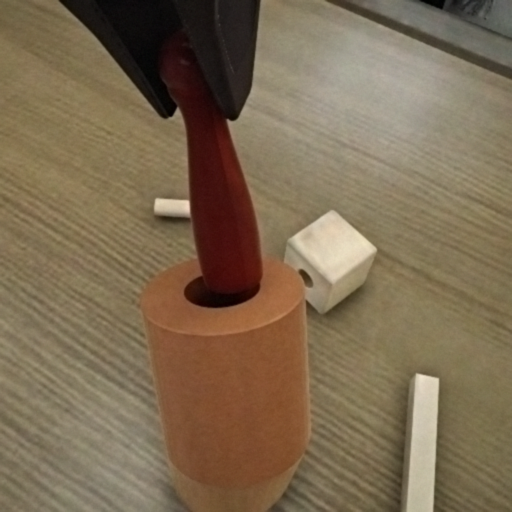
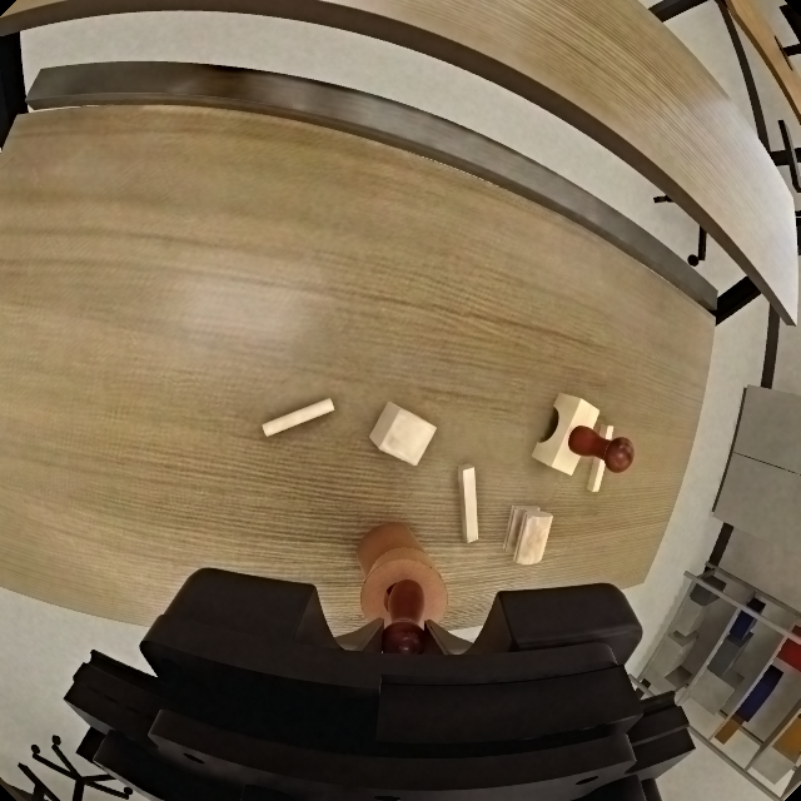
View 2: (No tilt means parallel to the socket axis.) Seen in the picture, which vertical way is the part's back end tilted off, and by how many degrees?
Down, 6°
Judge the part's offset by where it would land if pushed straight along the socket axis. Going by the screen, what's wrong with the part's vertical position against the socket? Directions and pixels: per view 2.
It's high
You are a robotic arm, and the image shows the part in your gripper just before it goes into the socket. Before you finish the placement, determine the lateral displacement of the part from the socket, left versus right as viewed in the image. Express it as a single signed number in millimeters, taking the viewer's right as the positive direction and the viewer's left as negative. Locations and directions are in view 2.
+2.0 mm
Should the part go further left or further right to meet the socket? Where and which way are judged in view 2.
left
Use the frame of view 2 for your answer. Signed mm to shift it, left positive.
2.0 mm
